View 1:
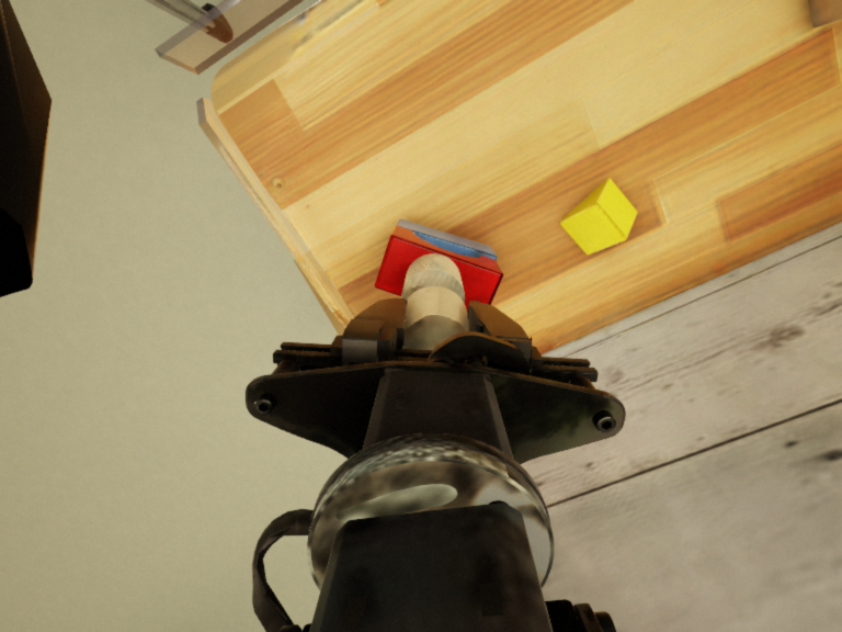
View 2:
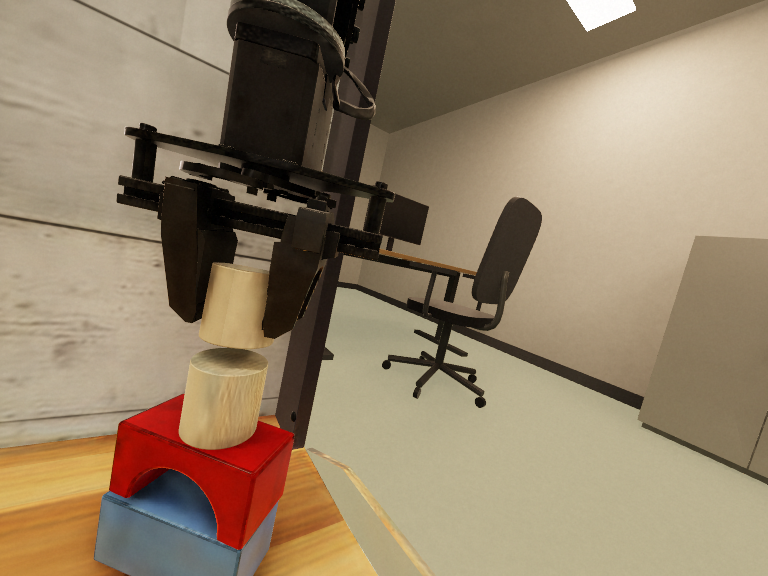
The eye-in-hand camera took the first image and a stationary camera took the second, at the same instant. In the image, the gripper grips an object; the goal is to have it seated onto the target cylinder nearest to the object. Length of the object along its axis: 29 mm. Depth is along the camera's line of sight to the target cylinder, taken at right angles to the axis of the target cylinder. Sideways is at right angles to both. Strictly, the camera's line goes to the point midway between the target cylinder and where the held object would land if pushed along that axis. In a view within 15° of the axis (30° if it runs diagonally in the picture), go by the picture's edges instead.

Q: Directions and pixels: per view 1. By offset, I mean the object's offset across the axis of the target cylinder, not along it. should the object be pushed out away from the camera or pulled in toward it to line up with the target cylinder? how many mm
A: pulled in toward the camera, 5.0 mm
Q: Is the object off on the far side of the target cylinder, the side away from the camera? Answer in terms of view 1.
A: Yes
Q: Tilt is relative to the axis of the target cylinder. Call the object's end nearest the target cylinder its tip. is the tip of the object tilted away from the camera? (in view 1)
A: no
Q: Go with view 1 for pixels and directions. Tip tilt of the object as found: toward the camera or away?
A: As found, the tip is tilted 3° toward the camera.
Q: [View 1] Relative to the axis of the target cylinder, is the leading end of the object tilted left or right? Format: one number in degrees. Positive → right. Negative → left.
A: 0
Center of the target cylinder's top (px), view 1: (433, 300)
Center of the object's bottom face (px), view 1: (434, 316)
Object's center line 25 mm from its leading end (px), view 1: (434, 344)
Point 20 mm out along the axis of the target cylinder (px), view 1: (433, 316)
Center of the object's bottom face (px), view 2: (237, 338)
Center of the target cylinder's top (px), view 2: (231, 359)
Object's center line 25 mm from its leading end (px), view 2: (249, 279)
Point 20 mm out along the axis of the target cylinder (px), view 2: (240, 311)
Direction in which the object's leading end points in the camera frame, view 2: [-0.21, 0.98, 0.04]
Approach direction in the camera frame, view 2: [-0.21, 0.97, 0.10]
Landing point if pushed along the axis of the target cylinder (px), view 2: (234, 355)
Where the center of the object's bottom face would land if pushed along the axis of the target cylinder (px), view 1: (434, 310)
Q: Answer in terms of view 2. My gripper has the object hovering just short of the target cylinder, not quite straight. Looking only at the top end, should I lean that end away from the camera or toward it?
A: Toward the camera.
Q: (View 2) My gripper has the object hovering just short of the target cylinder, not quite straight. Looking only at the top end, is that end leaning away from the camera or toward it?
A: Away from the camera.
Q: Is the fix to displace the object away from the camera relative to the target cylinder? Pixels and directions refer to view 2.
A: No
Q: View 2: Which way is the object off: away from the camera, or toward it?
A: away
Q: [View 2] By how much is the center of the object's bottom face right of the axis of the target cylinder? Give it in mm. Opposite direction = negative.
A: 0.9
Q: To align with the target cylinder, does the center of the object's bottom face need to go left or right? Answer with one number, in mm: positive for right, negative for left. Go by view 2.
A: -0.9
